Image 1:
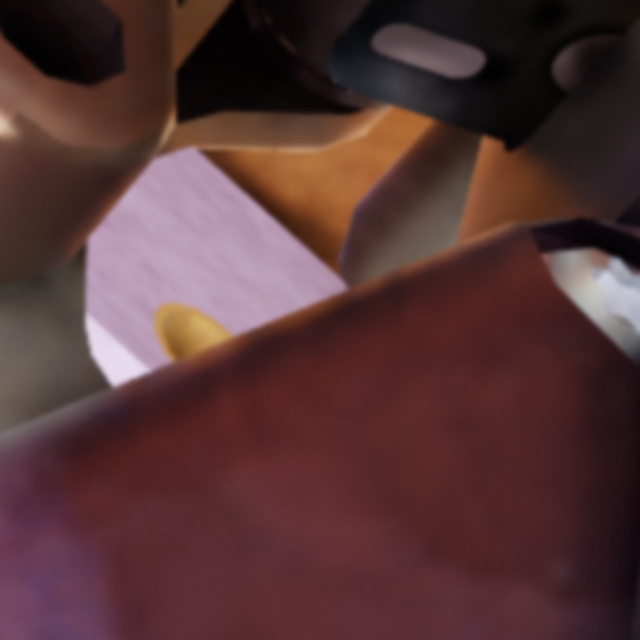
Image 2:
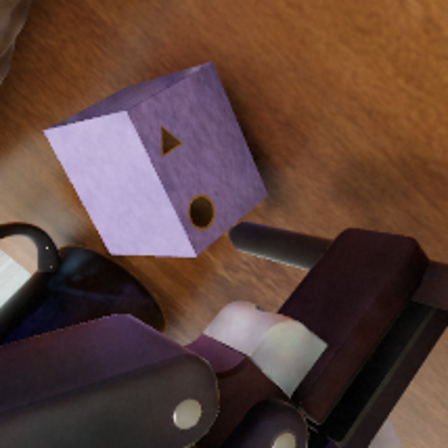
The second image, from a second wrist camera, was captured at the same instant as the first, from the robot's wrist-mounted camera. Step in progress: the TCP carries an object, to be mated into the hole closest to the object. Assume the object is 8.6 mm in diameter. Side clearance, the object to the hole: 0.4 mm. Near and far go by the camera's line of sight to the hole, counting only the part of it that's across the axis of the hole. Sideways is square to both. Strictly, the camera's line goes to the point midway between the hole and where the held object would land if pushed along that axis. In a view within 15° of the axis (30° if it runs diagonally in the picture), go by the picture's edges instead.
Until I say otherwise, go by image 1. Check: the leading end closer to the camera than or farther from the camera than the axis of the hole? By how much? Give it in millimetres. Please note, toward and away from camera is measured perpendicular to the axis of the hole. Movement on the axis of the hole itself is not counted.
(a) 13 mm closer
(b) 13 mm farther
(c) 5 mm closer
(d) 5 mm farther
c
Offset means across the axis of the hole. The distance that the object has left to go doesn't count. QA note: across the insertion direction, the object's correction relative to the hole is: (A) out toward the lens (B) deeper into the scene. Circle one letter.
B
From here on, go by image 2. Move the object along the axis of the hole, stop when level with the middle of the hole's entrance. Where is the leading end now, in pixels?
[197, 234]
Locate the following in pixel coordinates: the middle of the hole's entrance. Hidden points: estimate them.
[201, 212]
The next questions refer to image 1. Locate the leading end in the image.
[365, 276]
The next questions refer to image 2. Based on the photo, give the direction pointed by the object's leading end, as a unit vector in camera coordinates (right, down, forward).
[-0.55, -0.11, 0.83]
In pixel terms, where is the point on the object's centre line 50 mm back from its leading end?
[353, 263]
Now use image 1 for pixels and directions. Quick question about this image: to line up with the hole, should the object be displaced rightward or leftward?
It should be displaced leftward.
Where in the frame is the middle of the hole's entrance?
[208, 355]
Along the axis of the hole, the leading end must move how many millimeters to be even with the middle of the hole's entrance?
17 mm
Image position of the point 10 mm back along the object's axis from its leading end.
[434, 201]
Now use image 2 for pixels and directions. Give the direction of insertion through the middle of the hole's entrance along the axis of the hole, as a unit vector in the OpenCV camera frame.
[-0.73, 0.02, 0.69]
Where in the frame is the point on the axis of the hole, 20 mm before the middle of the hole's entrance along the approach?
[247, 210]
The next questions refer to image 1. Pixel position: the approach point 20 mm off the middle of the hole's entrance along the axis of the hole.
[357, 186]
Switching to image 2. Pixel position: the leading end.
[236, 234]
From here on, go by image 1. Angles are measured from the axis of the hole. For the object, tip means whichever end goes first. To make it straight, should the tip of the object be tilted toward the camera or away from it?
The tip should be tilted 15° toward the camera.
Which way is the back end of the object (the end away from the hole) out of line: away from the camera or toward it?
Toward it
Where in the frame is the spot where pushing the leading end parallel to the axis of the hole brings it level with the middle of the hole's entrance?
[237, 420]
